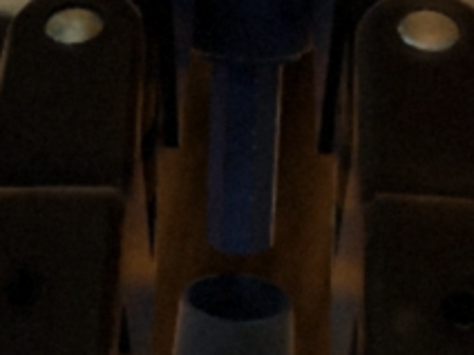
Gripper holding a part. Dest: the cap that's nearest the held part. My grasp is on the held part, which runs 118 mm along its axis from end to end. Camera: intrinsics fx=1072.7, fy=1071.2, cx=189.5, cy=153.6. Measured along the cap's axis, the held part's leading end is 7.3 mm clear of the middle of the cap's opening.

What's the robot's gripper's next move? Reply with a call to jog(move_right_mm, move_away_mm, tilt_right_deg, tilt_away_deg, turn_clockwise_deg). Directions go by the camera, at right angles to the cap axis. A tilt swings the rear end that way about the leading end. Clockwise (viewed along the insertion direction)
jog(0.1, -1.8, 2, 0, 0)
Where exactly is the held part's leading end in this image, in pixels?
(239, 241)
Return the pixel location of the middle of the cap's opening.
(237, 297)
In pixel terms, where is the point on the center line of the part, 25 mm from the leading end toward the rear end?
(247, 55)
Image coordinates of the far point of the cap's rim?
(238, 275)
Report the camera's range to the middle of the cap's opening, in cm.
14.3 cm
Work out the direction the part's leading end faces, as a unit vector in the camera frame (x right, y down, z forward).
[-0.02, 0.94, 0.33]
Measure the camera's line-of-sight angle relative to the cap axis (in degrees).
63°
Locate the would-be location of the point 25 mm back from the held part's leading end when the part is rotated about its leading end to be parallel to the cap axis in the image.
(253, 55)
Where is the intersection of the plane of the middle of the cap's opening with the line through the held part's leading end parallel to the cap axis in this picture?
(236, 291)
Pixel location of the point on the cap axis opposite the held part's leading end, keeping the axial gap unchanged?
(240, 246)
